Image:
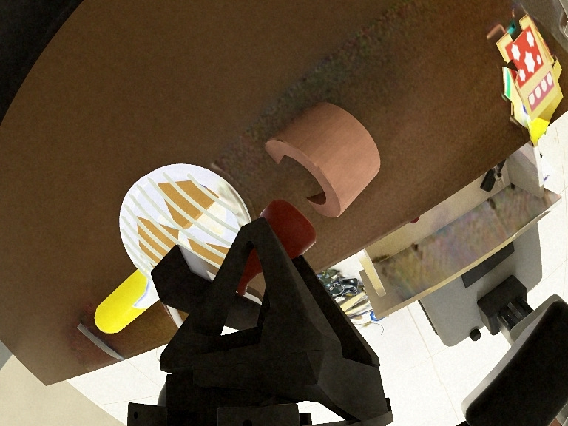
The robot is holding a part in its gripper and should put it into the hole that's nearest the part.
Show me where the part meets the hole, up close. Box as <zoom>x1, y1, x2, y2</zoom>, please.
<zoom>240, 100, 430, 290</zoom>
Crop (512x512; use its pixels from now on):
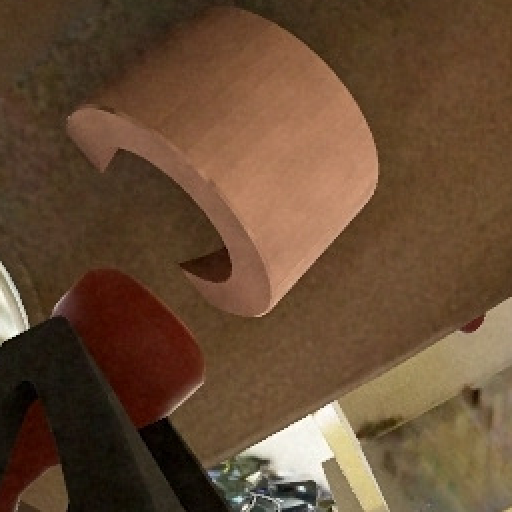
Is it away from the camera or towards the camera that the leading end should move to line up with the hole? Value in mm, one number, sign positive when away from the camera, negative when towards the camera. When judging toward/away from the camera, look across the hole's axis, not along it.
-6.0
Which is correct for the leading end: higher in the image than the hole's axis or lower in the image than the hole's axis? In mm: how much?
12.6 mm lower
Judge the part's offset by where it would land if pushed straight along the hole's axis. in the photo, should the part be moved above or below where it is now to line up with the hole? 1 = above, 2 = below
1
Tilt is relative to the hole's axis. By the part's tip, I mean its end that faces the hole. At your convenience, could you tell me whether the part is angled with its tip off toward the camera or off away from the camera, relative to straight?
Toward
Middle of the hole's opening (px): (163, 217)
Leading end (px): (163, 308)
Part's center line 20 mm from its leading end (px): (91, 380)
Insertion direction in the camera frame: [0.69, -0.69, 0.22]
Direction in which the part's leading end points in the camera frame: [0.70, -0.71, 0.06]
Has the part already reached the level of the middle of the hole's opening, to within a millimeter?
No
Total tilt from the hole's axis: 9 degrees
